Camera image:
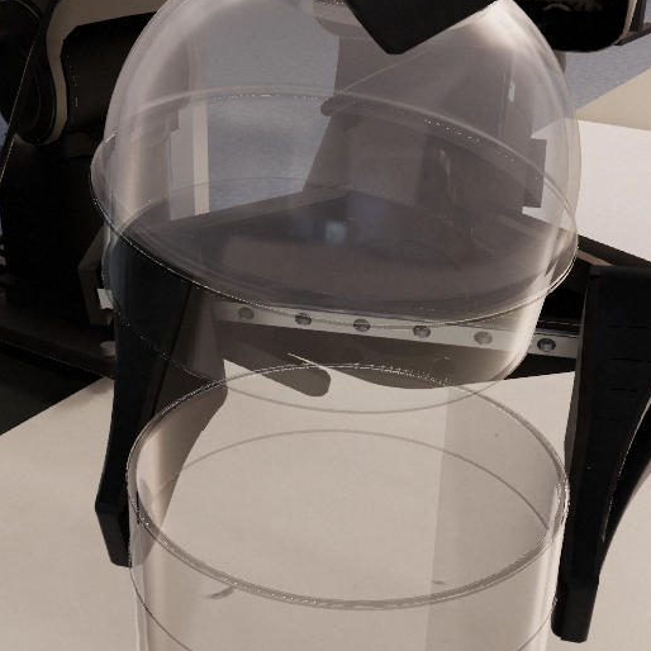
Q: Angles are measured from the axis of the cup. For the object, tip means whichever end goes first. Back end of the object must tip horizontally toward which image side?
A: Left
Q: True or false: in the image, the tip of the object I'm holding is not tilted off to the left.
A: False
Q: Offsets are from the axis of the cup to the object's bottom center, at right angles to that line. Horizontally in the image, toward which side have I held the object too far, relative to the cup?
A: The left.
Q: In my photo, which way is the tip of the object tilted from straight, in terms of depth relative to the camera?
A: Away from the camera
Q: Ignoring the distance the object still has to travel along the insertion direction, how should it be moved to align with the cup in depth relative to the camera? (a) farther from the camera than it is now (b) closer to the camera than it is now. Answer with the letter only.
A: b
